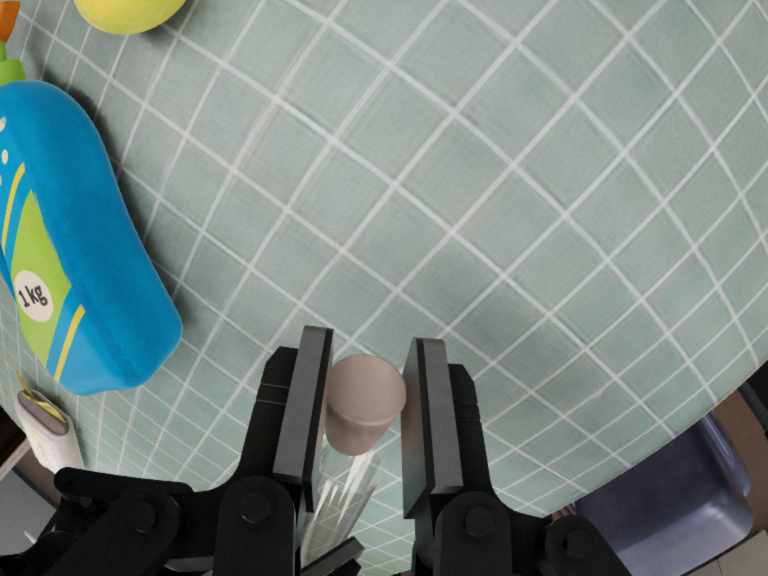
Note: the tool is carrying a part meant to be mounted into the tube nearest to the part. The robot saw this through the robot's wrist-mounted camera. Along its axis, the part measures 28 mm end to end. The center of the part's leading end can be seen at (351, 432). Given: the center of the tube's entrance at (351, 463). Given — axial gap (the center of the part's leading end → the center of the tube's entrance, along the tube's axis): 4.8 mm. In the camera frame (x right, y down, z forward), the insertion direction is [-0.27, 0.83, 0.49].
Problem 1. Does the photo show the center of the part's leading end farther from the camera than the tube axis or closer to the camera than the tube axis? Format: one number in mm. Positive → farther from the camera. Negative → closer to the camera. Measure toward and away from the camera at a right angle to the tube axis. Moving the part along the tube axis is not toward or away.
7.2
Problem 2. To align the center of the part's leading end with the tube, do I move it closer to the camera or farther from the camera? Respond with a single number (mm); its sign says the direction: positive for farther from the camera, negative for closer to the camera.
-7.2
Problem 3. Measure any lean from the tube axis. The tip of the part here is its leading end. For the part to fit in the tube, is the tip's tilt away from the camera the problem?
Yes
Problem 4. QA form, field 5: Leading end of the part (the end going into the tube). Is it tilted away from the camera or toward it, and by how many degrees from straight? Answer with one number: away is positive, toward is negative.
14.5°
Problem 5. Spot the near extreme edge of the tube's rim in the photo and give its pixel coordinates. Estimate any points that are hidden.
(342, 486)
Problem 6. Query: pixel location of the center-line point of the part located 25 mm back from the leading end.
(365, 392)
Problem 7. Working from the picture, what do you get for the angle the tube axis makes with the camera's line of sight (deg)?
34.6°
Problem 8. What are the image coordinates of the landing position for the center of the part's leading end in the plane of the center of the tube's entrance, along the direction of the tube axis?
(348, 441)
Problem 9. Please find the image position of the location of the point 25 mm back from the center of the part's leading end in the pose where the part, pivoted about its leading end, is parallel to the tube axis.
(372, 373)
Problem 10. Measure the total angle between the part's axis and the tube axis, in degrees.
14.5°
